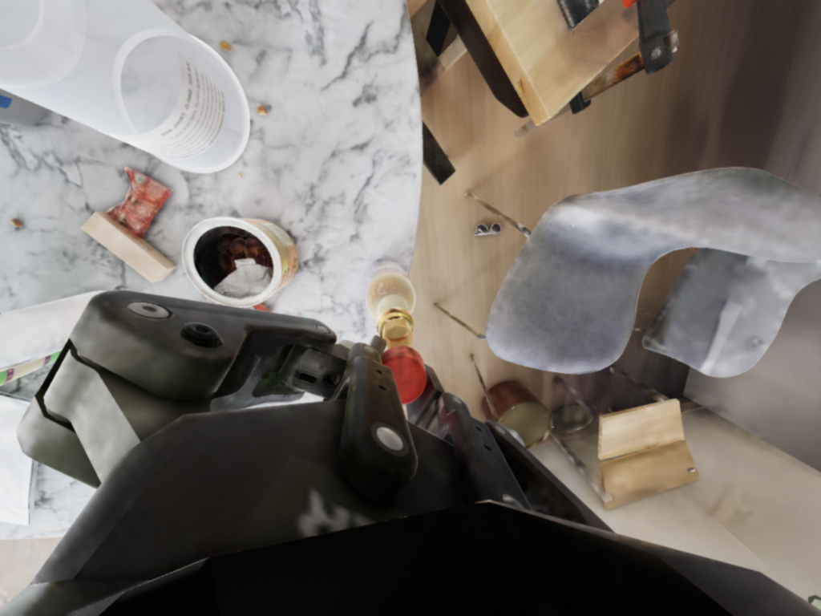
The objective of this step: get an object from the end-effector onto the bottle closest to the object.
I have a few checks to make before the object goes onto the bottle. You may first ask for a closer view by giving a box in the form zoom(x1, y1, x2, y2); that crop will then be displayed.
zoom(340, 290, 460, 410)
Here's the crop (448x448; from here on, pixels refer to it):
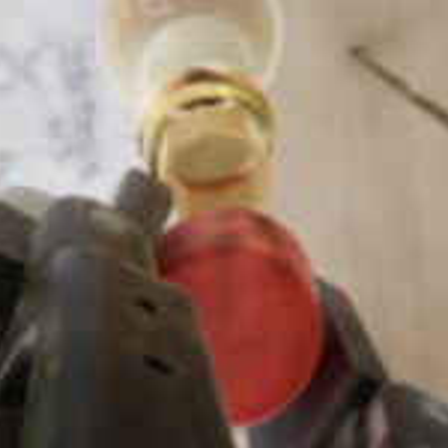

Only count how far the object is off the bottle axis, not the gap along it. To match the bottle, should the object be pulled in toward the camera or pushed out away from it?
Pulled in

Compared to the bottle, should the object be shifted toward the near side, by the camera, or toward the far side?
Toward the near side, 0.9 mm.

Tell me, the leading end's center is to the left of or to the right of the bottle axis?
Left

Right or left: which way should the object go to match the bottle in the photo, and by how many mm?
Right, 1.5 mm

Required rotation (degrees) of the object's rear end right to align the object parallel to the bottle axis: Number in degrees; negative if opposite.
4

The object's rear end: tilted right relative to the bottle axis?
No

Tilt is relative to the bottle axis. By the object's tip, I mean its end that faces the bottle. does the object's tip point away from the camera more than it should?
yes

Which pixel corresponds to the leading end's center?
(226, 292)

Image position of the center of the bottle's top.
(216, 177)

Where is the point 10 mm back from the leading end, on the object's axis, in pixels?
(225, 328)

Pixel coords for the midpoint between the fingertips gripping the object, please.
(207, 285)

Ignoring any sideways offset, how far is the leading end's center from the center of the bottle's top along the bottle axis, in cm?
3.40 cm

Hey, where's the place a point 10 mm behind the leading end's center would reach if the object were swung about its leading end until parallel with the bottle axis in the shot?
(233, 335)

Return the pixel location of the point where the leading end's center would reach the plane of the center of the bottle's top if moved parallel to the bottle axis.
(208, 184)

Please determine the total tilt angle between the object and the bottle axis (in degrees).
8
